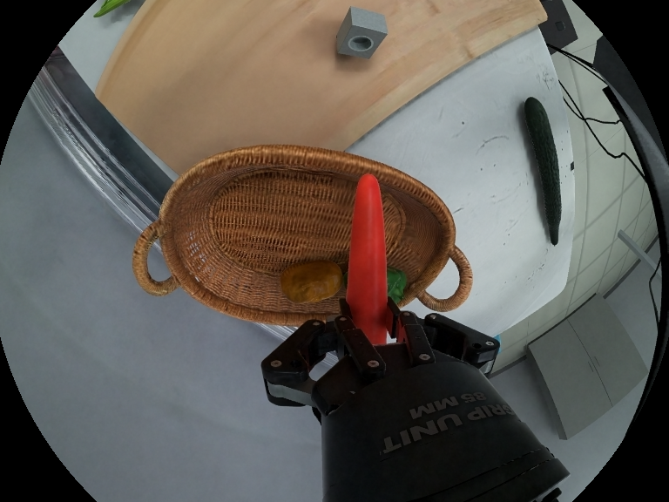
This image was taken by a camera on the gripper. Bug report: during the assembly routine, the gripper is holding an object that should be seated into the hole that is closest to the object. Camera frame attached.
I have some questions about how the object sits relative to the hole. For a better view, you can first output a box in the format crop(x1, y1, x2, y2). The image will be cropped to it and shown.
crop(250, 0, 570, 320)
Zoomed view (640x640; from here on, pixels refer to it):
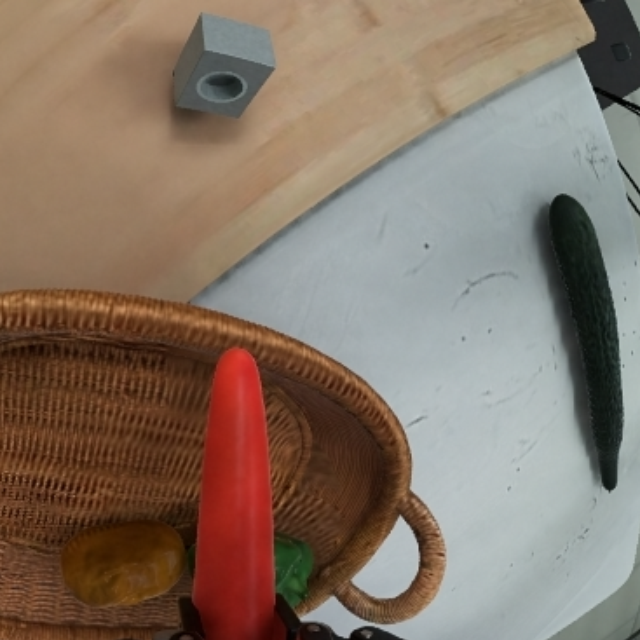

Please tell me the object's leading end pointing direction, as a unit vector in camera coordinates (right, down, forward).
[-0.04, -0.97, -0.25]

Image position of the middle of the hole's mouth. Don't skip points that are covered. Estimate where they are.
[221, 87]

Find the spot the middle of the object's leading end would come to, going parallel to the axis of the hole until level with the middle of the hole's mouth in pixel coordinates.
[218, 91]

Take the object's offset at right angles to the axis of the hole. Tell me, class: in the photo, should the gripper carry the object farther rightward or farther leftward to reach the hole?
It should carry it farther rightward.

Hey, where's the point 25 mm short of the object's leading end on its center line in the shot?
[238, 413]

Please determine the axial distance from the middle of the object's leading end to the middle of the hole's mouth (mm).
128.6

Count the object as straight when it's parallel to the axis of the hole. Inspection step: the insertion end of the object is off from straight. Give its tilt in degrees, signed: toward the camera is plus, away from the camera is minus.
9°

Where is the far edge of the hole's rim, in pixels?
[223, 100]

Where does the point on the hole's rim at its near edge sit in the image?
[220, 74]

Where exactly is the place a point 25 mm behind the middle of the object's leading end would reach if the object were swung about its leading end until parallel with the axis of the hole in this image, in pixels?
[238, 413]

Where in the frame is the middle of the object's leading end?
[236, 348]
